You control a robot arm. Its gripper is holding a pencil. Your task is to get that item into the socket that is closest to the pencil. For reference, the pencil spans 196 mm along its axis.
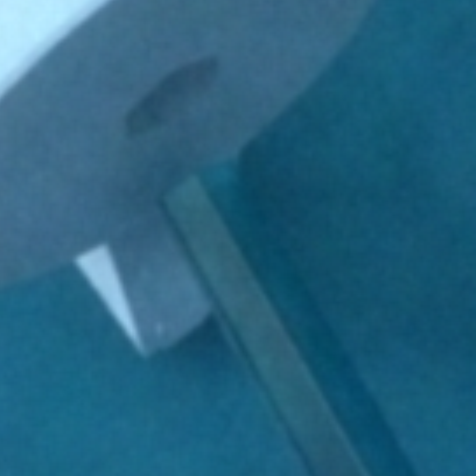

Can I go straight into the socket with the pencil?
No. Swing the pencil's rear end 7 degrees to the right and 3 degrees away from the viewer, pivoting on its leading end. Move the pencil 3.1 mm to the right and 7.6 mm toward the viewer. Then slide it straight in.
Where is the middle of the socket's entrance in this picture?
[172, 97]
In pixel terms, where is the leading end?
[195, 186]
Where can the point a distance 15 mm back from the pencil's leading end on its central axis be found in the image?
[279, 333]
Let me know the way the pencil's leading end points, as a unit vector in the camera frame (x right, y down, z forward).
[-0.50, -0.75, 0.44]
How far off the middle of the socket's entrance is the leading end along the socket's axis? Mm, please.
5.2 mm
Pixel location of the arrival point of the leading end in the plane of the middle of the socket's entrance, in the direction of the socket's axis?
[160, 141]
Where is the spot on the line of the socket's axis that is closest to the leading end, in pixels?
[208, 143]
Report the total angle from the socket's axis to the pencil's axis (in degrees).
8
